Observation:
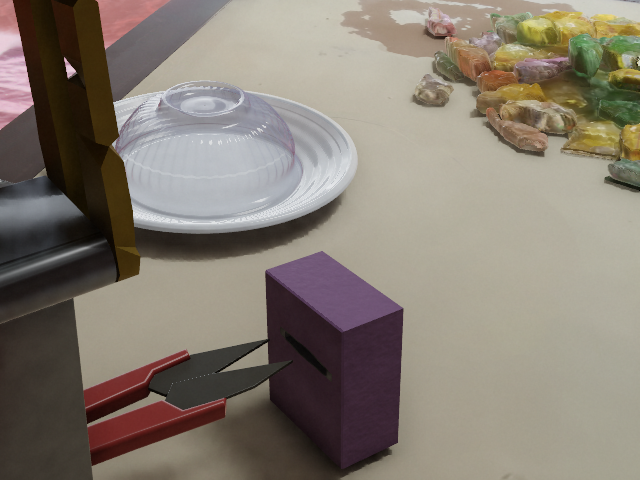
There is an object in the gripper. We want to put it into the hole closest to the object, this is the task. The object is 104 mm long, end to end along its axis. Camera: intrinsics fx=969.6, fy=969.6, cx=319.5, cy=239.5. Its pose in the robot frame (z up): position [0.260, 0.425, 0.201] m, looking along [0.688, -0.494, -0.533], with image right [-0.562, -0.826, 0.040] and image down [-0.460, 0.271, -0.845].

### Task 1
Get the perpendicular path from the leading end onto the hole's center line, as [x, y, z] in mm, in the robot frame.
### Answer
[0.3, 0.0, -4.6]
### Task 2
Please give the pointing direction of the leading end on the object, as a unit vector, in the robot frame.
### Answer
[-0.01, -1.00, 0.00]
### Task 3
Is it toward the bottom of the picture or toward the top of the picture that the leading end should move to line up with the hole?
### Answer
Down
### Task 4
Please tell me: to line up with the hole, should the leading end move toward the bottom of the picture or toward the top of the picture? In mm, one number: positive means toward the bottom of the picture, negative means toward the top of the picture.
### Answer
3
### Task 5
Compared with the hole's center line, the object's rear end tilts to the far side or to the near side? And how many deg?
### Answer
1° to the far side
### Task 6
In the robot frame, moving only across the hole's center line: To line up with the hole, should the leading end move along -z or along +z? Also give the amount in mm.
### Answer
5 mm -z
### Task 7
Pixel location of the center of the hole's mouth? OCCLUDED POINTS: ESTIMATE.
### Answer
(305, 353)
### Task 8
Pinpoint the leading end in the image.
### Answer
(281, 350)
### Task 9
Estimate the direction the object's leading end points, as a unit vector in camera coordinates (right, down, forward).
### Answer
[0.83, -0.27, 0.48]
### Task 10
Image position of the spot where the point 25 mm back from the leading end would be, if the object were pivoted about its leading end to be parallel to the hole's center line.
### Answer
(199, 382)
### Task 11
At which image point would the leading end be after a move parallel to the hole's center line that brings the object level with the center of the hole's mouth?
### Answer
(306, 340)
